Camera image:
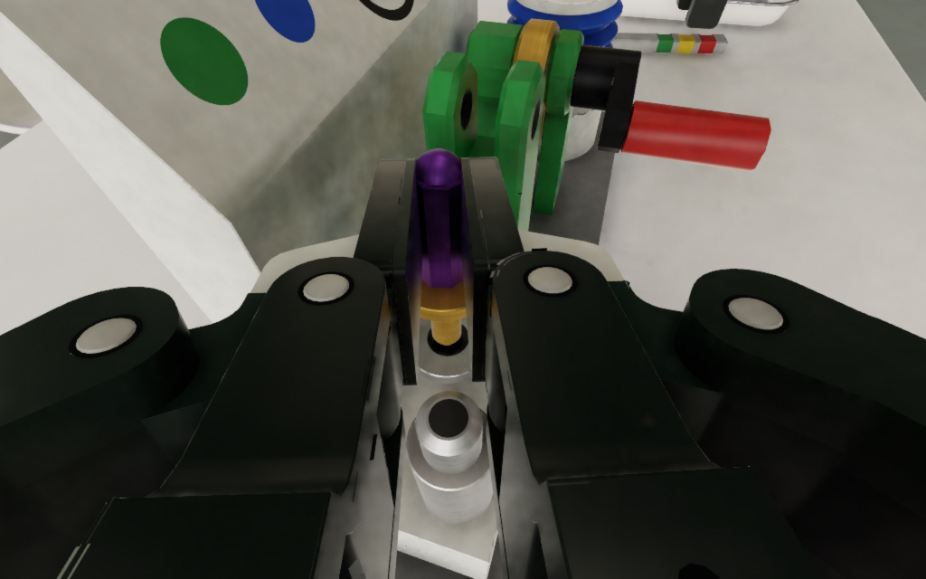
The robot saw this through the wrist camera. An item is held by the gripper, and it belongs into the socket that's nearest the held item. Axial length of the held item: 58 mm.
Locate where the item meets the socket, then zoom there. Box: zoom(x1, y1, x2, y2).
zoom(370, 260, 540, 430)
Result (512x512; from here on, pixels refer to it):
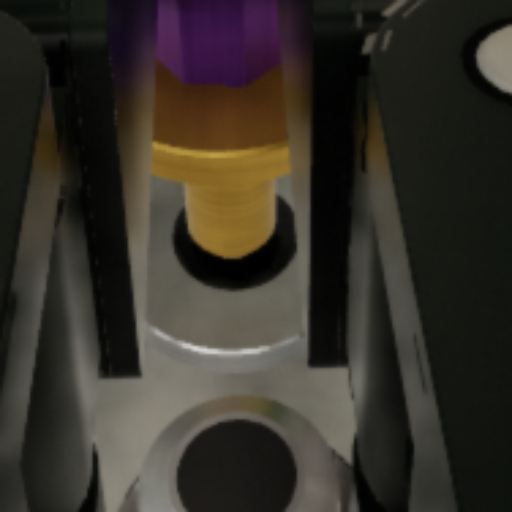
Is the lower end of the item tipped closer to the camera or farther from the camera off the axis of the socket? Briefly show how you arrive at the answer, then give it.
If it were straight, the item would be seen about 32° from end-on
It's seen about 34° from end-on
Its upper end leans 34 - 32 = 2° farther from the camera, so its lower end points closer to the camera
Answer: Closer
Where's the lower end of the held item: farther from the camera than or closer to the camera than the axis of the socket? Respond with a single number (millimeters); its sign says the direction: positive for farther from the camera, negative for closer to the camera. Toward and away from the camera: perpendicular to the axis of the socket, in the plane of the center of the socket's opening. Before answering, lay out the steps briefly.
Lower end at (232, 237), socket at (236, 234)
Gap along the axis ≈ 8.2 mm
Pushed straight in, it lands at (237, 282)
Its miss has a component of 47.8 px closer to the camera
Scale that way ≈ 8.79 px/mm
Offset = 47.8 / 8.79 = 5.4 mm
Answer: -5.4
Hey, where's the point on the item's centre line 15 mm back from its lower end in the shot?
(227, 136)
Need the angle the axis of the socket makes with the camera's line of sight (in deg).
32
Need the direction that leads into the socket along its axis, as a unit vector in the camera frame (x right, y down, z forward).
[0.03, 0.62, 0.79]
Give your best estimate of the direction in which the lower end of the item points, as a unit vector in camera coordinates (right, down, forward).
[0.00, 0.65, 0.76]
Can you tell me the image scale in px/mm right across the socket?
10.1
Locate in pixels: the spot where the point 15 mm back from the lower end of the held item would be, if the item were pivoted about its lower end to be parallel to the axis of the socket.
(222, 142)
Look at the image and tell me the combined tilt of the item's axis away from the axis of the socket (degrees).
3
